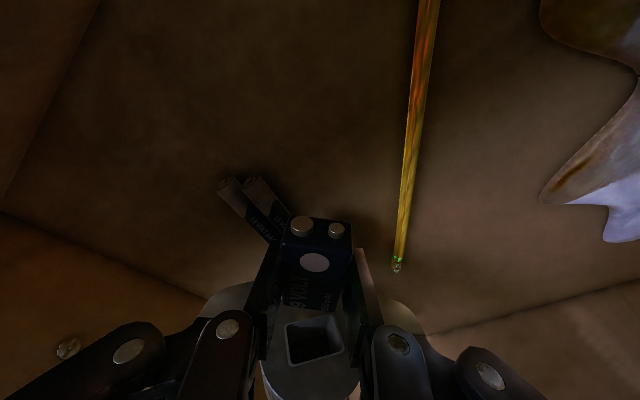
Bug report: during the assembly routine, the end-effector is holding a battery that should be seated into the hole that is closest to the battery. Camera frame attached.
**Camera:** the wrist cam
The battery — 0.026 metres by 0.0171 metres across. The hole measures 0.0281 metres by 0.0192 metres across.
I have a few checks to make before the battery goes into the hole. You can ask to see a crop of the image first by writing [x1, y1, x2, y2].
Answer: [200, 150, 440, 390]
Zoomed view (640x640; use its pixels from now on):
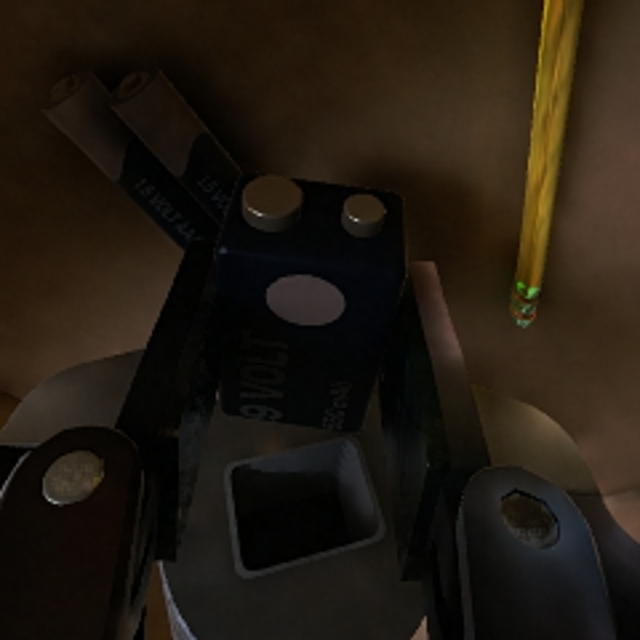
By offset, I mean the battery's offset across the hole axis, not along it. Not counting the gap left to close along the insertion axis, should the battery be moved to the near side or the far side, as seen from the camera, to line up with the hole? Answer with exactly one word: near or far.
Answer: near
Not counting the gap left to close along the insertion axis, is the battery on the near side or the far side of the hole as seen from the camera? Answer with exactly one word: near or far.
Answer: far
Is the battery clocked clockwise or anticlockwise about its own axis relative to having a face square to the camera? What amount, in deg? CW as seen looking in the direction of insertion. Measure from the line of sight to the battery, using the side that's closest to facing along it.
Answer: clockwise, 1°
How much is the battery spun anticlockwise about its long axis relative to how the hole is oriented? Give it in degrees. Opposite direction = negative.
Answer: -21
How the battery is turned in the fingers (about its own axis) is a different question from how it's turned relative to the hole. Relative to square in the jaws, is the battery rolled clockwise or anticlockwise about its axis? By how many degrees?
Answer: clockwise, 4°
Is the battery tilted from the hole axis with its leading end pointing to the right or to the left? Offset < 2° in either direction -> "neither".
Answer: neither
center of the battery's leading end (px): [295, 383]
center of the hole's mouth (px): [303, 500]
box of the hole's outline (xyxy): [228, 438, 381, 574]
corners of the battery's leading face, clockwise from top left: [237, 334], [365, 353], [361, 439], [217, 418]
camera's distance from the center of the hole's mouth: 14.1 cm
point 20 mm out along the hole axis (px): [312, 457]
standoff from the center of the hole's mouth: 29.6 mm
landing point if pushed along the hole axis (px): [284, 454]
